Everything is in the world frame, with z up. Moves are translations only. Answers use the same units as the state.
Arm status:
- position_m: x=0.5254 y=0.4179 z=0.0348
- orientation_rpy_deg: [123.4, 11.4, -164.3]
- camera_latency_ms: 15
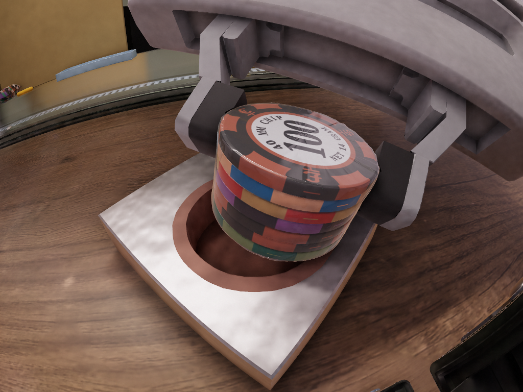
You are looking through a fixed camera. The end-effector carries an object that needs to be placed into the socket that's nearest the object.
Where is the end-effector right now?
x=0.5254 y=0.4179 z=0.0348
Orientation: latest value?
[123.4, 11.4, -164.3]
